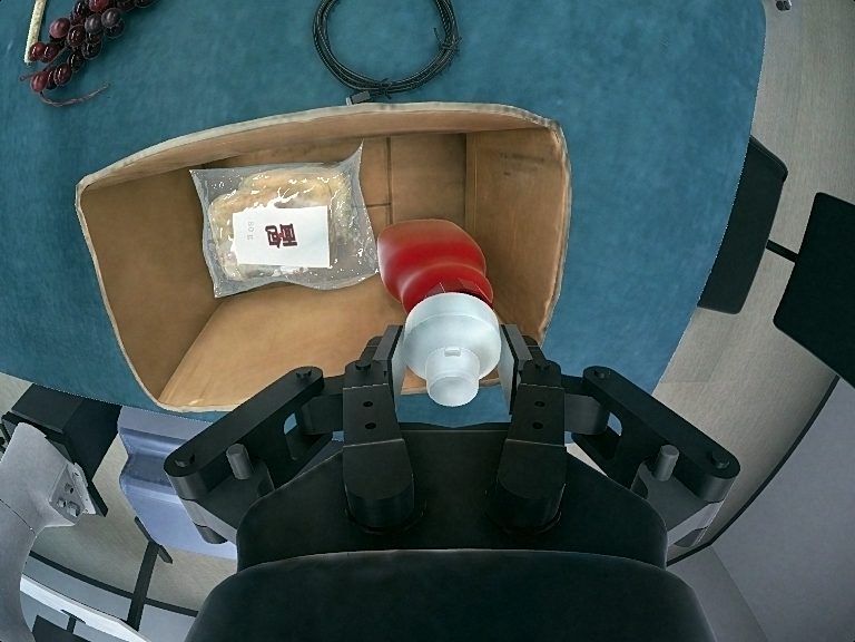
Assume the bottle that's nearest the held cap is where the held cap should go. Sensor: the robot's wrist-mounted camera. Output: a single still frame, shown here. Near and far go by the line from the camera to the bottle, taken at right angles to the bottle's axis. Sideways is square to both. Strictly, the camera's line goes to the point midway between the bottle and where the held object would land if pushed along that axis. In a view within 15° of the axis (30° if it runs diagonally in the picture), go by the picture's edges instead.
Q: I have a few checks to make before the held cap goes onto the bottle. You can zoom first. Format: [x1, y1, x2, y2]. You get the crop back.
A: [360, 220, 540, 400]
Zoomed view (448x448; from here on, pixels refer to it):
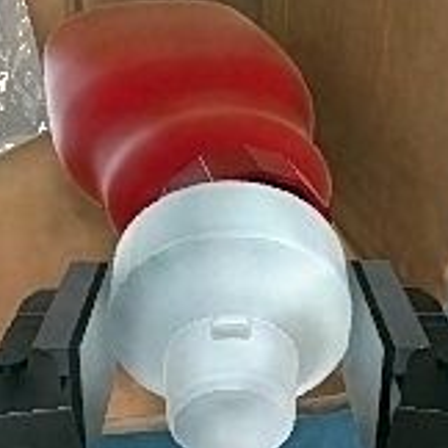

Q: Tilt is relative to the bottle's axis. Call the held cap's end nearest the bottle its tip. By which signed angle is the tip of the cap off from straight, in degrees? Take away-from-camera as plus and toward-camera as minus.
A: -6°

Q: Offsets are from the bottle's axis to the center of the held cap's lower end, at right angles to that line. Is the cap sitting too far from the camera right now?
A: No

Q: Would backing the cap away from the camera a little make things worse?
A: No

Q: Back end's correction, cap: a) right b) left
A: a

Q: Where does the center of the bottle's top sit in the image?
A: (249, 253)

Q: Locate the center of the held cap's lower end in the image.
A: (229, 274)

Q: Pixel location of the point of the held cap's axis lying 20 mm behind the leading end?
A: (230, 354)

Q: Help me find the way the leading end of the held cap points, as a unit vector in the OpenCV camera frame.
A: [0.04, -0.63, 0.78]

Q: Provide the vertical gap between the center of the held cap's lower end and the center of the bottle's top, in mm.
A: 15

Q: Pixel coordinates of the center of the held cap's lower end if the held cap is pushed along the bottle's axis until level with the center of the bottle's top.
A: (212, 236)
